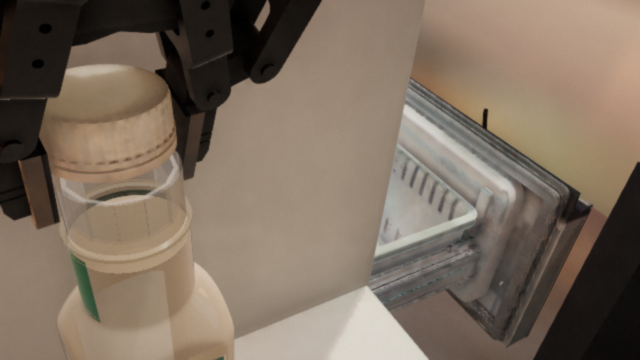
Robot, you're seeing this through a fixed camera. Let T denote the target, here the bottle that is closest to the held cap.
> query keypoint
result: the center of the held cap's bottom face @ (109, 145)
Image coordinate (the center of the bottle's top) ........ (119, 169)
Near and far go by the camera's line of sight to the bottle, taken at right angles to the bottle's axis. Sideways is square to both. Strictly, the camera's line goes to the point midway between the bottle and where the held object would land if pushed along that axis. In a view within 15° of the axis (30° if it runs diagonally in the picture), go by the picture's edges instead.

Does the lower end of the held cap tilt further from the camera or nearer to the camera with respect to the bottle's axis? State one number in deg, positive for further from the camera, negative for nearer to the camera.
-1.3
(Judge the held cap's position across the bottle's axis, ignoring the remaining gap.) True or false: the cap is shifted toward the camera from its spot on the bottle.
False
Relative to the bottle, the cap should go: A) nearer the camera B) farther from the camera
A
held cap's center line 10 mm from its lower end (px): (104, 117)
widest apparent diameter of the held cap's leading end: 140 px
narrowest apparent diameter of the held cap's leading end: 67 px
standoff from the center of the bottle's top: 6.3 mm
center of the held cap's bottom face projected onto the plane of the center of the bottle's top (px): (112, 161)
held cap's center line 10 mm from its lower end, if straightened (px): (104, 117)
